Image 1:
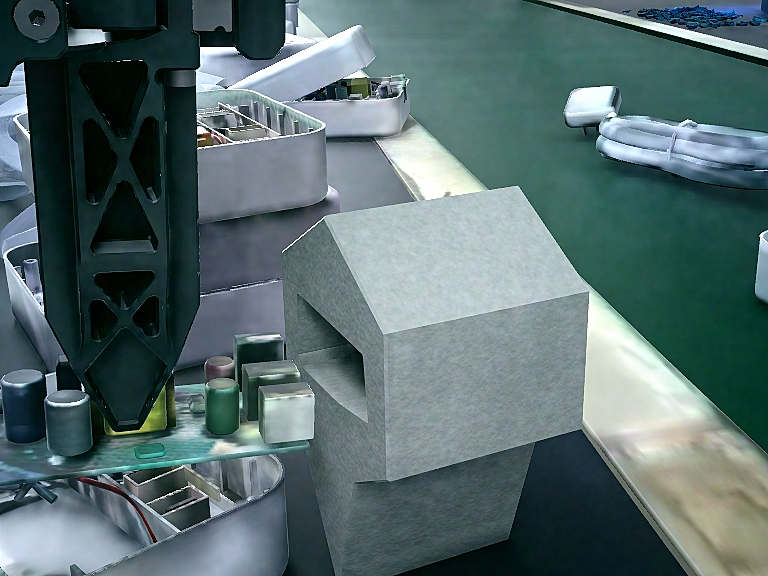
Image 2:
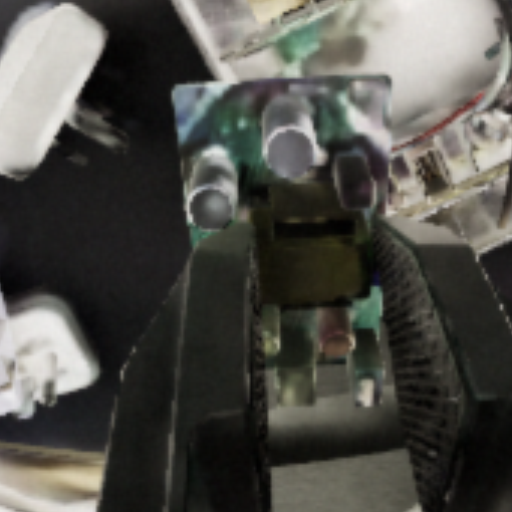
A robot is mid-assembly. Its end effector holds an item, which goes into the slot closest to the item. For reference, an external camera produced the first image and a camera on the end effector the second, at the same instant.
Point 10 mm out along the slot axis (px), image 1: (287, 367)
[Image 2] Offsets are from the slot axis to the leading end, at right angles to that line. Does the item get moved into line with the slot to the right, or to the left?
right
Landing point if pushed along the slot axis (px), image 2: (303, 418)
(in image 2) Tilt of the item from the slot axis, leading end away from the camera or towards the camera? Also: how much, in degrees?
Away, 4°
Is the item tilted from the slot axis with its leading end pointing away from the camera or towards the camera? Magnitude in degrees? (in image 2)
Away, 4°
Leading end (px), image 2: (296, 387)
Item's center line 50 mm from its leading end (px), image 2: (288, 162)
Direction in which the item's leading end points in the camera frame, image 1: [0.95, -0.07, 0.29]
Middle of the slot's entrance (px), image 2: (321, 429)
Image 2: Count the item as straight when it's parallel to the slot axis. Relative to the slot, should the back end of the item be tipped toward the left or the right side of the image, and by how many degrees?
Toward the left side, 8 degrees
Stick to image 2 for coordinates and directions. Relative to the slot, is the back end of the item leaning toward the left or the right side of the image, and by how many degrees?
Toward the right side, 8 degrees
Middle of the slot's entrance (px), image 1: (329, 358)
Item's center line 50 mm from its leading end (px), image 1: (54, 412)
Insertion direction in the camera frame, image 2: [0.19, 0.87, 0.45]
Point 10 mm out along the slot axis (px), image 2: (314, 395)
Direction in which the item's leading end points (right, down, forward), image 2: [0.04, 0.86, 0.51]
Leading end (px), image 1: (296, 389)
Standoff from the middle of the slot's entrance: 9.4 mm
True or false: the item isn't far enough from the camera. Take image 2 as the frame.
False
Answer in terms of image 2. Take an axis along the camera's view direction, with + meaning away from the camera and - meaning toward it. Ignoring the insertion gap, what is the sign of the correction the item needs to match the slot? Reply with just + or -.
-
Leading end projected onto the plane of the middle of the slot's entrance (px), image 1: (336, 380)
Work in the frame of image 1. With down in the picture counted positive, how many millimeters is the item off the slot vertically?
5.1 mm
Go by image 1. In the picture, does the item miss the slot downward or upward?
It misses downward in the picture.
